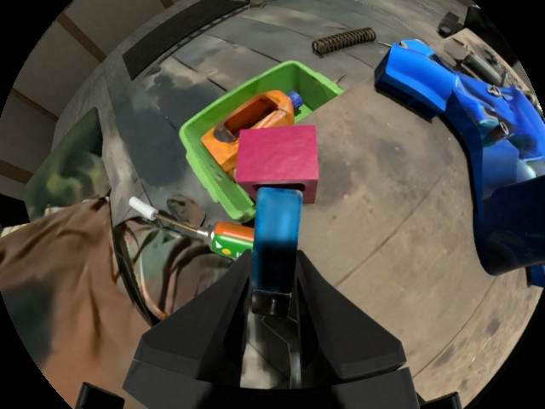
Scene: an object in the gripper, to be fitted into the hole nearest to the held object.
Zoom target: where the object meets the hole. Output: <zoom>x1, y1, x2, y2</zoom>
<zoom>170, 140, 390, 360</zoom>
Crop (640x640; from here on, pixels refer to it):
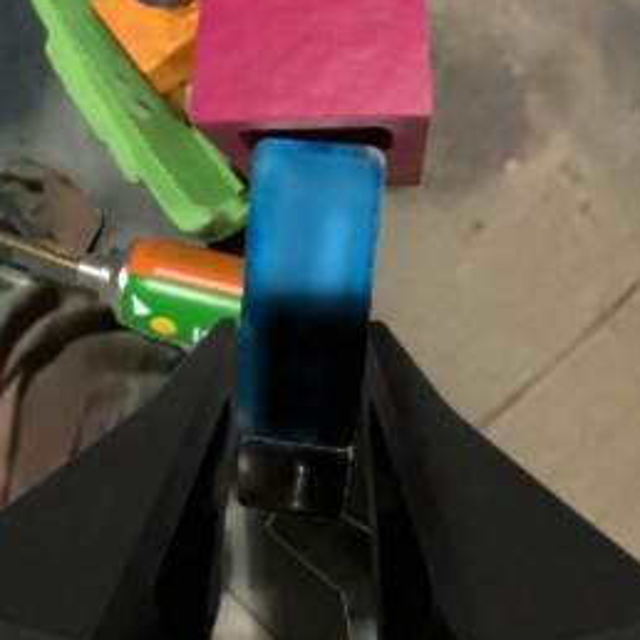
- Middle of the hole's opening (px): (317, 140)
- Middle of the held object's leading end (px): (321, 143)
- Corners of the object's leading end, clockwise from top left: (254, 136), (384, 146), (385, 150), (265, 140)
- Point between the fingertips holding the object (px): (301, 342)
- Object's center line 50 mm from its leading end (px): (298, 393)

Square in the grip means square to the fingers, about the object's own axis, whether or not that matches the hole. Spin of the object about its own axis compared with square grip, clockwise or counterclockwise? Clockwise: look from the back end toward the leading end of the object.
Counterclockwise

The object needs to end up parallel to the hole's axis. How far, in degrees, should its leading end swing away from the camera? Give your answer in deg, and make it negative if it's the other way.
13

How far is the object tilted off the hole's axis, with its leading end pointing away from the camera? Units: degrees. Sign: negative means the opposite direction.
-13

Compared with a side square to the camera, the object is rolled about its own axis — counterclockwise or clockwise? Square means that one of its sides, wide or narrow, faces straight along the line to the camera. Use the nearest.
Counterclockwise

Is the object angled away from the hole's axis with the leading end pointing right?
Yes

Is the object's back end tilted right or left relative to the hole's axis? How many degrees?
Left, 4°

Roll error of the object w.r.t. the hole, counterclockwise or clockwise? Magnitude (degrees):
Clockwise, 1°

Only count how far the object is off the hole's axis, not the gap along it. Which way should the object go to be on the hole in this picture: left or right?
left
